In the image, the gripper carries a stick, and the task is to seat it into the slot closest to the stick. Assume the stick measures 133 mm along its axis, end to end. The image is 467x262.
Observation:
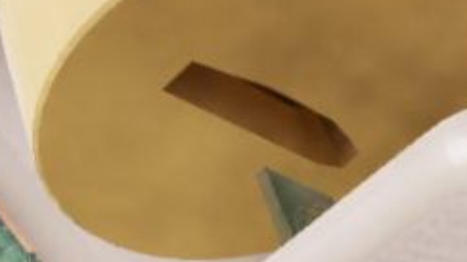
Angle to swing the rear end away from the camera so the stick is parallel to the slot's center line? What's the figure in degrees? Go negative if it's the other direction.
-0.6
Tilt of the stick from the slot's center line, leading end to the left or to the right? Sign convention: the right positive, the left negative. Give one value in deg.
-0.1
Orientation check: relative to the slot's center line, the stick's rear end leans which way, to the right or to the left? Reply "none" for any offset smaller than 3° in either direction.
none
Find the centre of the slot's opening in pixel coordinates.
(275, 117)
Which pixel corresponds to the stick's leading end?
(335, 204)
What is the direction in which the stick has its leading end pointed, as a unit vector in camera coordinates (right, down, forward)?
[-0.36, -0.81, 0.47]
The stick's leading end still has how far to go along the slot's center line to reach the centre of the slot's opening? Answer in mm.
17 mm
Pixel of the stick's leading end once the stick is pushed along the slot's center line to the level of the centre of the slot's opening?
(295, 109)
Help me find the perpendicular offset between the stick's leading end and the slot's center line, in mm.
3 mm
